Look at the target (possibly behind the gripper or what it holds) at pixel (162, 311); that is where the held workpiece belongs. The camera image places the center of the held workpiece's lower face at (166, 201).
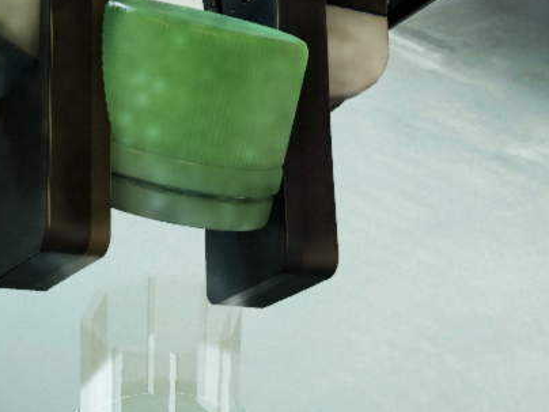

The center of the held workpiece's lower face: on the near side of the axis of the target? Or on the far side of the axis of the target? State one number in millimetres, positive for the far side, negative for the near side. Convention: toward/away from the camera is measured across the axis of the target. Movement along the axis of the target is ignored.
-3.1
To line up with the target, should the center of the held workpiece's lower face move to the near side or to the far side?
far side
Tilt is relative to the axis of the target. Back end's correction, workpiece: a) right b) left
b
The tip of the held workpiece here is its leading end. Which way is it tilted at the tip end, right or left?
left
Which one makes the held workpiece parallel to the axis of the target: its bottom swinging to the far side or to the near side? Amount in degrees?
far side, 16°
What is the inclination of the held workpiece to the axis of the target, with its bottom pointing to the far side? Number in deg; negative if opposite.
-16
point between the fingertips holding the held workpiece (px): (162, 283)
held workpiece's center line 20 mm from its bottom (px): (203, 41)
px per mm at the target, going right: 7.9
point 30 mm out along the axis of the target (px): (166, 97)
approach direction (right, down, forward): [-0.09, 0.91, 0.42]
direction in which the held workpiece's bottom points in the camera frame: [-0.24, 0.96, 0.11]
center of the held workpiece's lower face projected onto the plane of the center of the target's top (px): (164, 325)
